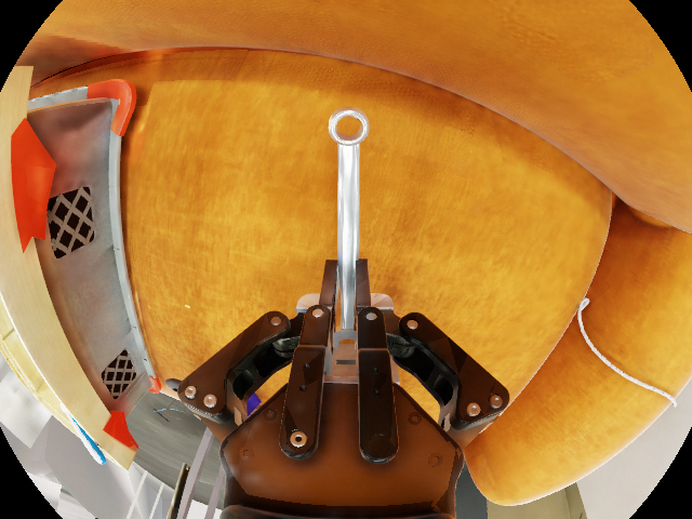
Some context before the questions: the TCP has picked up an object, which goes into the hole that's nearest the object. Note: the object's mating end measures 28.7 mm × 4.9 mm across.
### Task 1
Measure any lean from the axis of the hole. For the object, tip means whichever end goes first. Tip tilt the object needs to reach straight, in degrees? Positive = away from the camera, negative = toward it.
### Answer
-8°
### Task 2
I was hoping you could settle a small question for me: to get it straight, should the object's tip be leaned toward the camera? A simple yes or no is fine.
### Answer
Yes
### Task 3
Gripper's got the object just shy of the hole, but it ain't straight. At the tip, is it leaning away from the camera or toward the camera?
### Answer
Away
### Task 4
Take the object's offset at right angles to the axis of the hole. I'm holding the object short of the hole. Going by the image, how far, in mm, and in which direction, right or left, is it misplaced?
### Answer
3.7 mm, left
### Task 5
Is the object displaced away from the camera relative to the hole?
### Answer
No
